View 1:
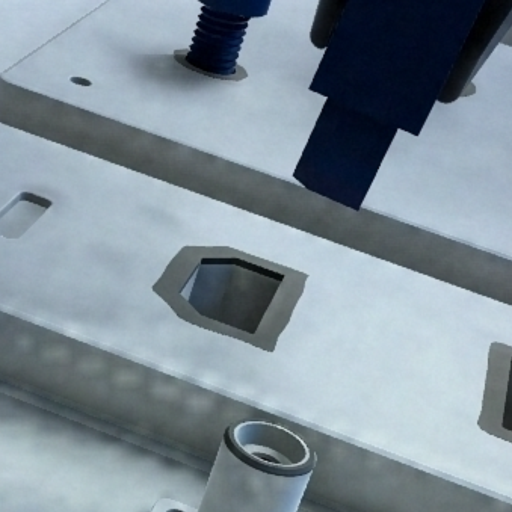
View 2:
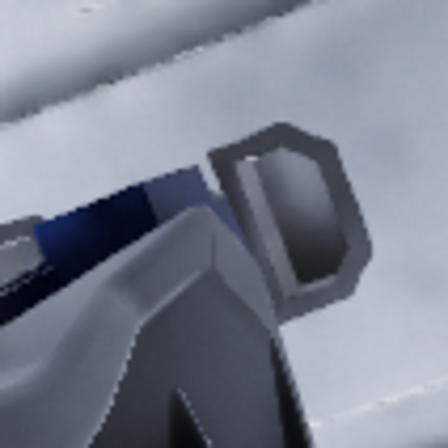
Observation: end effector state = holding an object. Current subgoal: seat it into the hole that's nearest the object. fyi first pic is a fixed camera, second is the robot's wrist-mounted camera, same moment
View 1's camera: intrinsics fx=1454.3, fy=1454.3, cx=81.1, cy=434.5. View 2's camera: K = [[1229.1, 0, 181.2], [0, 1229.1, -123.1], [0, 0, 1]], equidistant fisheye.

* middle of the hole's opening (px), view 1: (231, 290)
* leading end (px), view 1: (333, 173)
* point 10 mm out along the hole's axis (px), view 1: (257, 213)
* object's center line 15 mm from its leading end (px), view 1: (391, 47)
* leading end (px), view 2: (216, 259)
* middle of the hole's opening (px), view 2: (293, 218)
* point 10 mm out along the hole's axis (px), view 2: (279, 226)
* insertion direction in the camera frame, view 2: [0.26, 0.17, 0.95]
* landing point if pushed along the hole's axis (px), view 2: (247, 242)
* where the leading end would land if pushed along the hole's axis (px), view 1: (285, 306)
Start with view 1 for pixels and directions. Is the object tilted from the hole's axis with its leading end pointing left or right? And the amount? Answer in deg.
left, 5°
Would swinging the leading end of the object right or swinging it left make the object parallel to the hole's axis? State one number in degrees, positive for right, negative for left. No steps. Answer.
5
